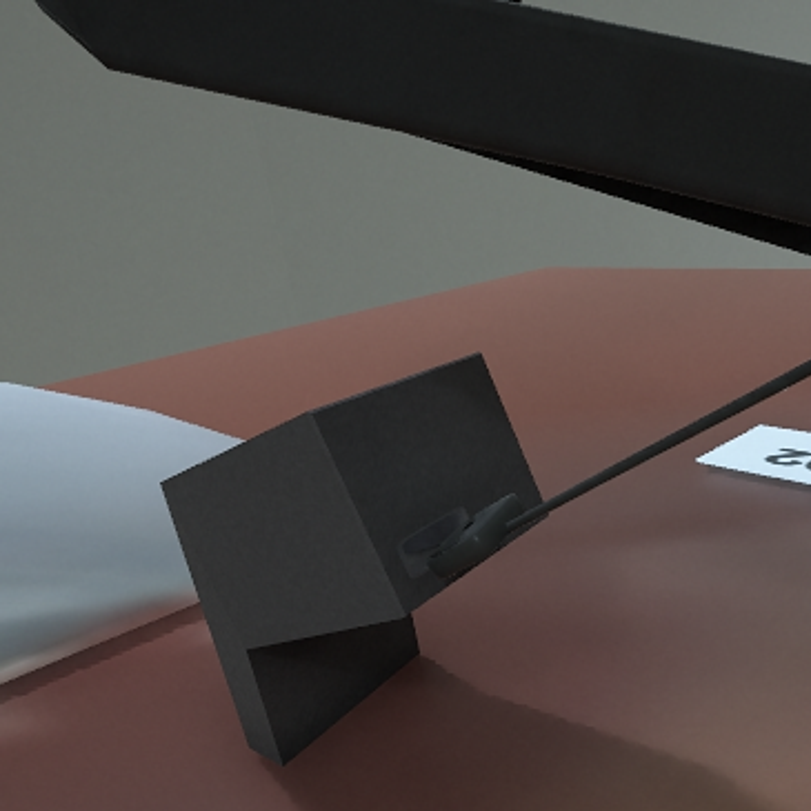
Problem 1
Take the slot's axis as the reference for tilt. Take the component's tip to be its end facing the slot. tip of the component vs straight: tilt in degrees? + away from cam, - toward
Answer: +5.0°
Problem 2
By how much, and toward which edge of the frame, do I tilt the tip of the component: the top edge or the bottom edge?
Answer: 9.1° toward the top edge
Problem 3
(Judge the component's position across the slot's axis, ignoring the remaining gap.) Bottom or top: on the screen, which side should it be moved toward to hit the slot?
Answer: top
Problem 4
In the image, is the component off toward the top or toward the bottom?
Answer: Bottom
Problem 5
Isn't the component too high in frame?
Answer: No
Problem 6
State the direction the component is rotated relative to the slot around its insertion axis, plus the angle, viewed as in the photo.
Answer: counterclockwise, 10.1°
